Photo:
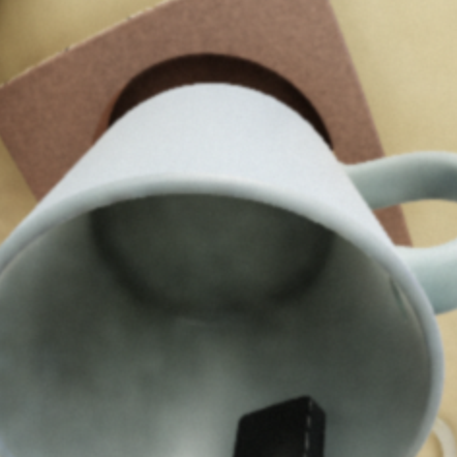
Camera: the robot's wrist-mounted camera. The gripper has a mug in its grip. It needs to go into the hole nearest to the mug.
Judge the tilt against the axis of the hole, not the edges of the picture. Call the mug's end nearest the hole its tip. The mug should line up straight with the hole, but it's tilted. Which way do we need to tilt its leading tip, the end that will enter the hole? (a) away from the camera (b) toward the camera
b
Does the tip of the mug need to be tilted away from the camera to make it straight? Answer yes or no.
no
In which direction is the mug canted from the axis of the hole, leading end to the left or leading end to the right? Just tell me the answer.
Left
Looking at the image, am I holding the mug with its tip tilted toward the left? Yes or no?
Yes
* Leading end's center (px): [213, 209]
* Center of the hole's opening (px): [210, 176]
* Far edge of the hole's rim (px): [181, 276]
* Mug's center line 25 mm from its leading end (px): [210, 247]
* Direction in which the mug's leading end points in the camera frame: [0.02, -0.52, 0.85]
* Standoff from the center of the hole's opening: 25 mm
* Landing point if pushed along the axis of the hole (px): [222, 177]
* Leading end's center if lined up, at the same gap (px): [200, 208]
